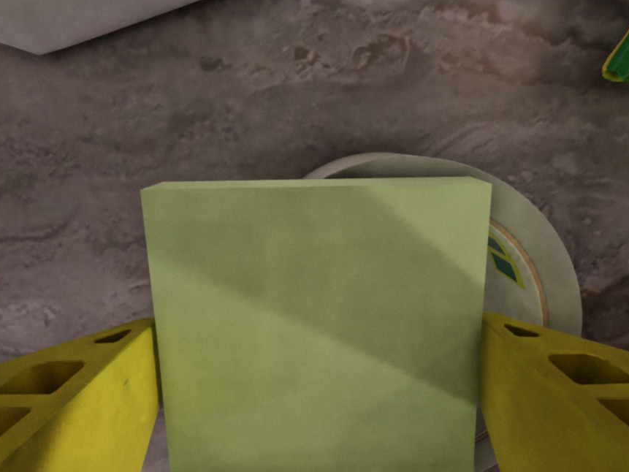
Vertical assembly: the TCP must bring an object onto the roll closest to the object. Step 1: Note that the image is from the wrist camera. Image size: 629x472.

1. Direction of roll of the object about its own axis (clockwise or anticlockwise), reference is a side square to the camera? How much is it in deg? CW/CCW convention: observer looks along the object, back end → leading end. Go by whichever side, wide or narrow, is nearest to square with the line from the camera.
Anticlockwise, 1°
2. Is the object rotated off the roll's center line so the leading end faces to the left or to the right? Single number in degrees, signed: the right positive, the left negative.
1
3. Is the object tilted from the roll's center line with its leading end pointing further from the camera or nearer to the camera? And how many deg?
Nearer, 3°
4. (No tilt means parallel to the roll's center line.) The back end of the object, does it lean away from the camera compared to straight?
Yes
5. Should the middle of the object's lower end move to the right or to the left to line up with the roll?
Right
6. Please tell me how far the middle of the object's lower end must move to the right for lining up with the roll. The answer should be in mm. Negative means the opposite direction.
21.6
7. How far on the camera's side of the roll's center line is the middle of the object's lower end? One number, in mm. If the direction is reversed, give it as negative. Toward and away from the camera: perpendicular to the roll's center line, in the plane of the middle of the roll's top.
12.4
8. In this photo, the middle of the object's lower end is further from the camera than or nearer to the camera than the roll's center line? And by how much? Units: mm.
Nearer, 12.4 mm
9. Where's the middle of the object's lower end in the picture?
(318, 318)
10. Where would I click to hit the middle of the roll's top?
(405, 335)
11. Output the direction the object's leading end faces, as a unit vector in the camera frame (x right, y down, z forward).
[0.00, -0.19, 0.98]
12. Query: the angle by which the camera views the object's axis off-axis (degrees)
31°
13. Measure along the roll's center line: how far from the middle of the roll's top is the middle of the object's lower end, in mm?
3.2 mm
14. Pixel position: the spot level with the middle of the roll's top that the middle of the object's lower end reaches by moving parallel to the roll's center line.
(318, 312)
